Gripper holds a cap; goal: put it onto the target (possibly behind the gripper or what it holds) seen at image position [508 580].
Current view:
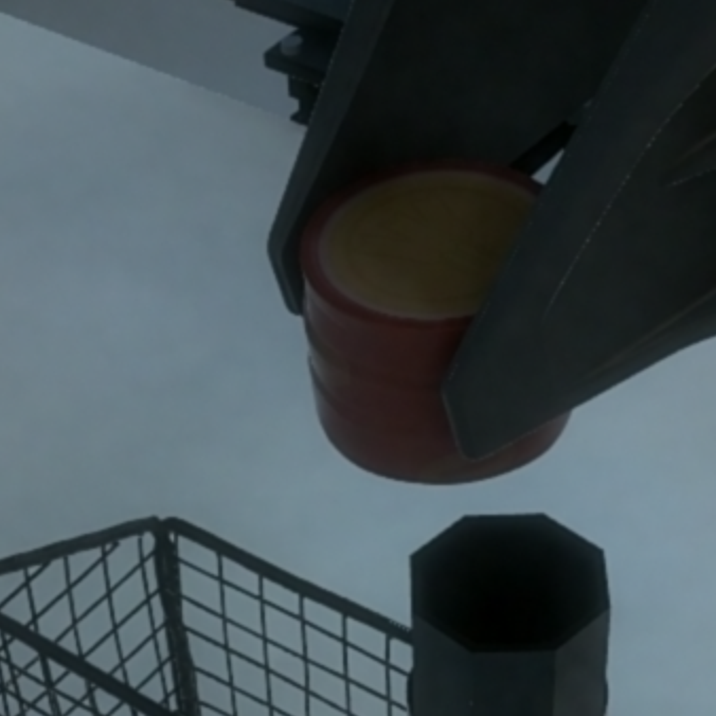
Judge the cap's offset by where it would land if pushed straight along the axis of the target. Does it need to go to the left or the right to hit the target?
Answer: right
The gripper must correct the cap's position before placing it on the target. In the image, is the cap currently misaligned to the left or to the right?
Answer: To the left
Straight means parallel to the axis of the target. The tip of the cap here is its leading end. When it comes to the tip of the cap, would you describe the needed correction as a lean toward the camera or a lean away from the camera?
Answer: Toward
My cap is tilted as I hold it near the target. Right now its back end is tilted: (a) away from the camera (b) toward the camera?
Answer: b
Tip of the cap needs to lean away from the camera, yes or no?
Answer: No
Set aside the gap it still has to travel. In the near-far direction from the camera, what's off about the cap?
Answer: It's too far from the camera.
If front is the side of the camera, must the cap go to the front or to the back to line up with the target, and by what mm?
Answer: To the front, 4.1 mm.
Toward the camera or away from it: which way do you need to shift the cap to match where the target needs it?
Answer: Toward
